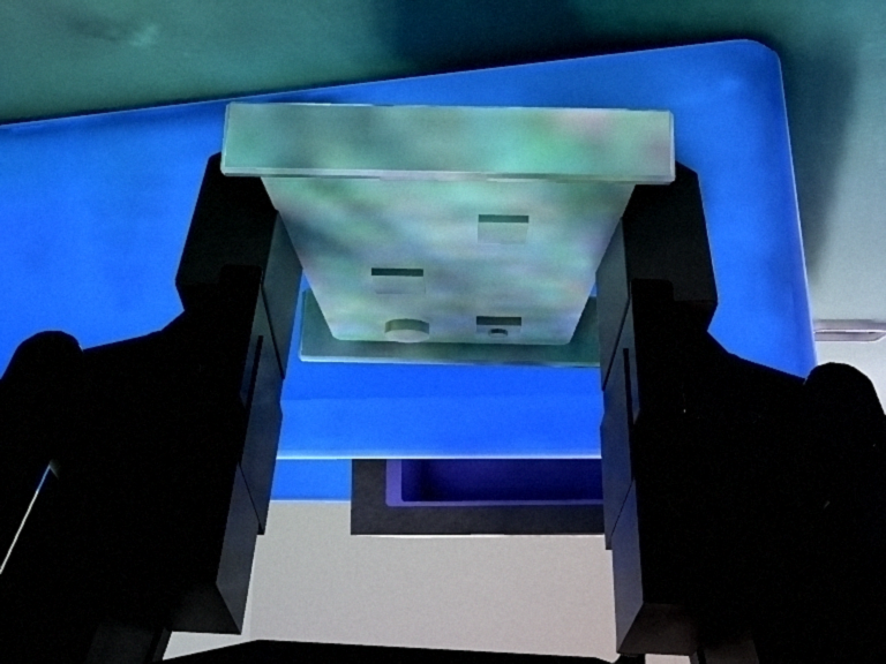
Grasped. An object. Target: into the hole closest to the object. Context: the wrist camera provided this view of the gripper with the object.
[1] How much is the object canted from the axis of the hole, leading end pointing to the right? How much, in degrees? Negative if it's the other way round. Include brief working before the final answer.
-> Leading end at (451, 329)
50 mm back along its center line: (448, 197)
If it were straight, that would be at (317, 227)
The difference has a component of 125.3 px to the right
At about 9.26 px/mm, that's 125.3 / 9.26 = 13.5 mm
Its back end leans asin(13.5 / 50) = 16° that way, so its leading end points to the left
Answer: -16
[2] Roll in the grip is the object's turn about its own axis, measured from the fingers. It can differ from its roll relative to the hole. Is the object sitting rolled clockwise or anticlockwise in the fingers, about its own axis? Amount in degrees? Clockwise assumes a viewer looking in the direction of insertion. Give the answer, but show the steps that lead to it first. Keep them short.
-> Across its leading end, its midline runs from (301, 326) to (603, 333)
Square in the fingers, that would run from (301, 323) to (603, 335)
So it's rolled about 1° anticlockwise
Answer: 1° anticlockwise
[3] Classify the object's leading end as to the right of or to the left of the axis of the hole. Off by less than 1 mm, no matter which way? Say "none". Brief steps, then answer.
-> Leading end at (451, 329), hole at (524, 463)
Gap along the axis ≈ 40.3 mm
Pushed straight in, it lands at (511, 374)
Its miss has a component of 11.1 px to the left
Scale that way ≈ 5.31 px/mm
Offset = 11.1 / 5.31 = 2.1 mm
Answer: Left
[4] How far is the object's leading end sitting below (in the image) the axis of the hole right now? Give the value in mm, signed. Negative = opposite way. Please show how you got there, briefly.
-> Leading end at (451, 329), hole at (524, 463)
Gap along the axis ≈ 40.3 mm
Pushed straight in, it lands at (511, 374)
Its miss has a component of 89.3 px toward the top of the picture
Scale that way ≈ 5.39 px/mm
Offset = 89.3 / 5.39 = 16.6 mm
Answer: -16.6
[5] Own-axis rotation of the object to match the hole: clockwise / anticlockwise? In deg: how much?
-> 1° anticlockwise
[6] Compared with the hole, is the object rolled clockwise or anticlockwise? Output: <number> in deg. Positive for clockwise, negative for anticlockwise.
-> 1
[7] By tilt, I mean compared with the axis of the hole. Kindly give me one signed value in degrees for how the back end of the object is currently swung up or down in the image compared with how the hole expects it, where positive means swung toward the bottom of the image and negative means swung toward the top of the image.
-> -3°
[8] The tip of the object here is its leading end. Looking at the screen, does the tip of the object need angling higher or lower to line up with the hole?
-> Higher
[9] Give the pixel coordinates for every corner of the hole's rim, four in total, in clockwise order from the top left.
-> (401, 431), (654, 423), (657, 498), (401, 501)
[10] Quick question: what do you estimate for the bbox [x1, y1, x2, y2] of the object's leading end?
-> [299, 291, 603, 368]
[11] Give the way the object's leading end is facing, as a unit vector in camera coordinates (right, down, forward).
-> [0.01, 0.27, 0.96]
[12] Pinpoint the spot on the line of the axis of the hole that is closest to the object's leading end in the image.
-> (465, 440)
